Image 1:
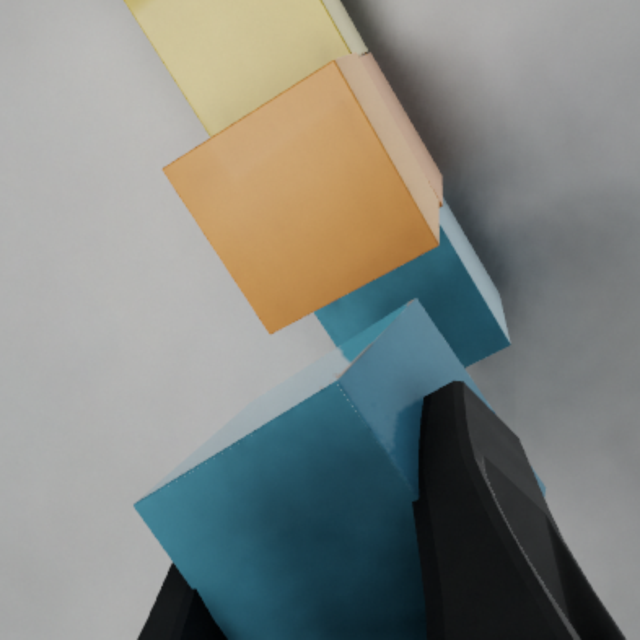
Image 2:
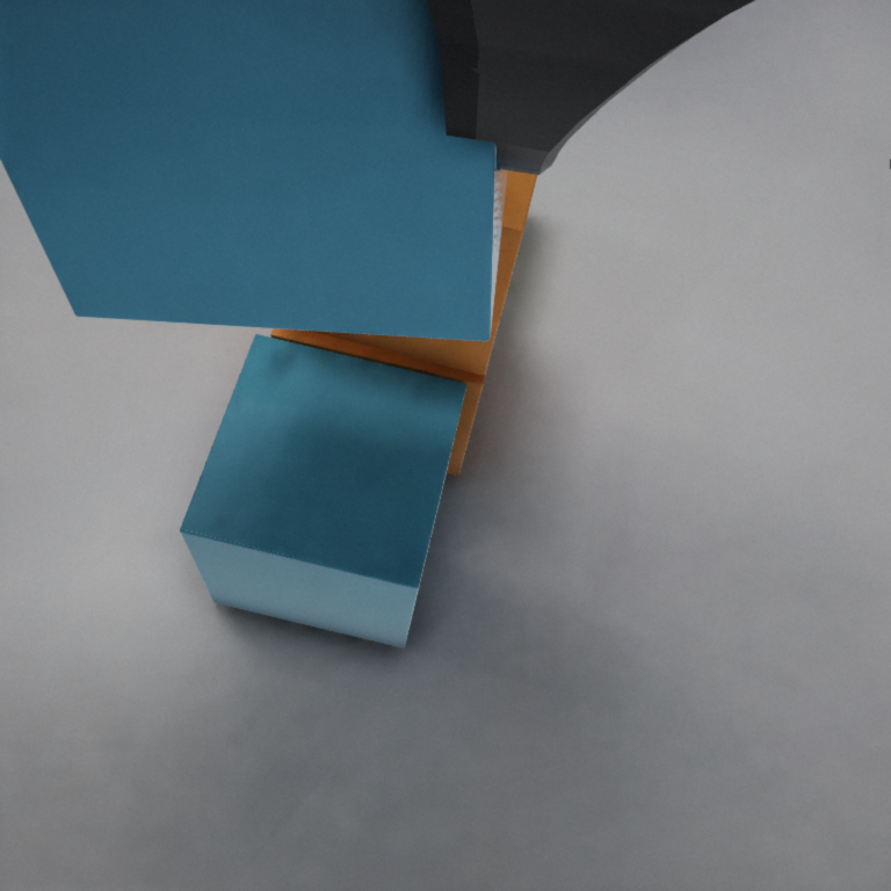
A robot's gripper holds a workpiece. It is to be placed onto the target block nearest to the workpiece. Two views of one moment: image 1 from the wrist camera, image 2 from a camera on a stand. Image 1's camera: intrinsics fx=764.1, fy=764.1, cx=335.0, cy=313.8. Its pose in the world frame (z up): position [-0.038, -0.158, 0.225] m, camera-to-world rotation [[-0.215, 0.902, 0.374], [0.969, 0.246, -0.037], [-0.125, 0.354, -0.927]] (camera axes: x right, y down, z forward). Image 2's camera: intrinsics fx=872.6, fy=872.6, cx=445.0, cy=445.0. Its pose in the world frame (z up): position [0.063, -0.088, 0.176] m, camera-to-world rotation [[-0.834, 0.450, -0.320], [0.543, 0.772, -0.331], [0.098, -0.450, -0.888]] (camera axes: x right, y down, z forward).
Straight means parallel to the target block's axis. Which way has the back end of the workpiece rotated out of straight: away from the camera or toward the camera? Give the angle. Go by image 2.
Away from the camera, 12.0°

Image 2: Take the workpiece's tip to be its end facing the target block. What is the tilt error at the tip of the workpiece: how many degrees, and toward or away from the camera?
12.0° toward the camera

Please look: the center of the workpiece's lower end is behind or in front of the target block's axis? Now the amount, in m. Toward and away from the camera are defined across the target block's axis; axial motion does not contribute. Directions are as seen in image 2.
0.0003 m in front

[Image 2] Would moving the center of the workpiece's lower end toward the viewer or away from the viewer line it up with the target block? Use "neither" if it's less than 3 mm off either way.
neither

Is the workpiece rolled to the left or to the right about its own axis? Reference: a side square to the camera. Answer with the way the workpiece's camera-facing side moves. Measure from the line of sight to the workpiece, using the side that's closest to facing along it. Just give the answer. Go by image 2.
Left

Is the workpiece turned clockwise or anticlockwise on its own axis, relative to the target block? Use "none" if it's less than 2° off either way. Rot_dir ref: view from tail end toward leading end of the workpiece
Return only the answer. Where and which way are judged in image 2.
Anticlockwise

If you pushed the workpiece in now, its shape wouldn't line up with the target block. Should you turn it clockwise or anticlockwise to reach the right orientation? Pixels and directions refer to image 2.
Turn it clockwise.

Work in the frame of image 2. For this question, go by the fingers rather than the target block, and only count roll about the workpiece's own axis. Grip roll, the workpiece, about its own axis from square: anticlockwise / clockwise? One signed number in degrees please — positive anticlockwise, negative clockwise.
5.5

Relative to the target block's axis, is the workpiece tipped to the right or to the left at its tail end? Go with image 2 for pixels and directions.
Left

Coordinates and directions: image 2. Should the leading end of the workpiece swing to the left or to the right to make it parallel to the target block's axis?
Left
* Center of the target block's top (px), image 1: [404, 317]
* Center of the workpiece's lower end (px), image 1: [390, 442]
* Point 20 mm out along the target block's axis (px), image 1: [401, 348]
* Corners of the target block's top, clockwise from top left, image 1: [297, 290], [434, 212], [512, 345], [378, 412]
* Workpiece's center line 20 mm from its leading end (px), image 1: [356, 496]
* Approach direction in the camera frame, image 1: [0.13, -0.35, 0.93]
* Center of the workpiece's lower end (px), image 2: [319, 201]
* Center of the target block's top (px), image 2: [331, 452]
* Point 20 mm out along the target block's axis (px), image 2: [329, 394]
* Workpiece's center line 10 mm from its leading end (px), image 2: [305, 116]
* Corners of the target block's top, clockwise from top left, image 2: [254, 331], [468, 382], [419, 590], [176, 532]
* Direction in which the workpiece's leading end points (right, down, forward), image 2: [0.02, 0.62, 0.79]
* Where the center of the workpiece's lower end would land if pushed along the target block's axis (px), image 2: [330, 454]
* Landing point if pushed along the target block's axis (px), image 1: [404, 319]

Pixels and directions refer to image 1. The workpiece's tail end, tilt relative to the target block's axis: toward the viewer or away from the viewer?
Toward

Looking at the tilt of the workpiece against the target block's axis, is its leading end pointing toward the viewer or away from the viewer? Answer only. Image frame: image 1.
Away

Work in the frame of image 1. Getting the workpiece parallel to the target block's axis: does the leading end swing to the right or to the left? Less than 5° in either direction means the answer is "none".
Left

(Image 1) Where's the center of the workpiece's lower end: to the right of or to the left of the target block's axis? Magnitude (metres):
0.0001 m right
